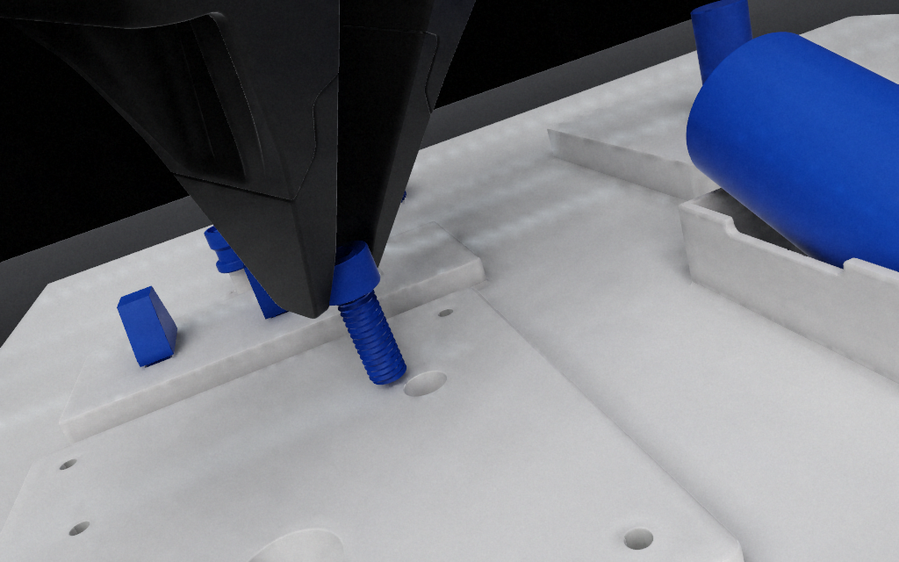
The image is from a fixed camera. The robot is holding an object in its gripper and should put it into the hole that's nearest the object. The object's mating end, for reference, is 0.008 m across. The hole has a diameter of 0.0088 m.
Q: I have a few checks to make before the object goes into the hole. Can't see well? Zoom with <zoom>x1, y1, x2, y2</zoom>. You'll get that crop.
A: <zoom>330, 240, 530, 440</zoom>
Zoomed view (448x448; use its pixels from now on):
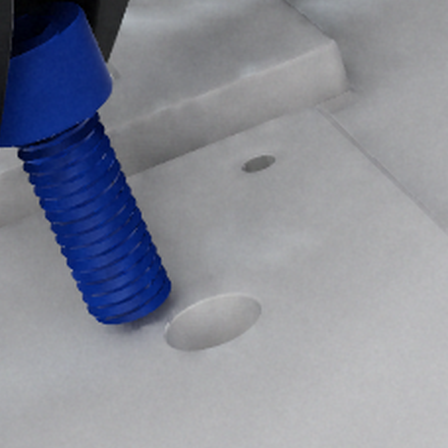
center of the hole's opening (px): (212, 320)
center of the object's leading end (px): (131, 300)
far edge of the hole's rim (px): (203, 299)
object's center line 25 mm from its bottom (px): (27, 65)
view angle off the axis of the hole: 62°
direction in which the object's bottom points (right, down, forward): [0.33, 0.87, 0.38]
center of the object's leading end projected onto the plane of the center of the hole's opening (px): (136, 314)
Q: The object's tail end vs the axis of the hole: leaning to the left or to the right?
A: left
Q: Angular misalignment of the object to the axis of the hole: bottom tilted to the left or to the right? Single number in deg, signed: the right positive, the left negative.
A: 3
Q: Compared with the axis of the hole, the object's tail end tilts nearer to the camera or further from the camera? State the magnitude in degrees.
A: nearer, 1°
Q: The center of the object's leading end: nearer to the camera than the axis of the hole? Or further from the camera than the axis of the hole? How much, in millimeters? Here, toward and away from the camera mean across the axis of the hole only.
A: further, 6.3 mm
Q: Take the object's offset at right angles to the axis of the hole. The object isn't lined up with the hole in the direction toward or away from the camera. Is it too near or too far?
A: Too far
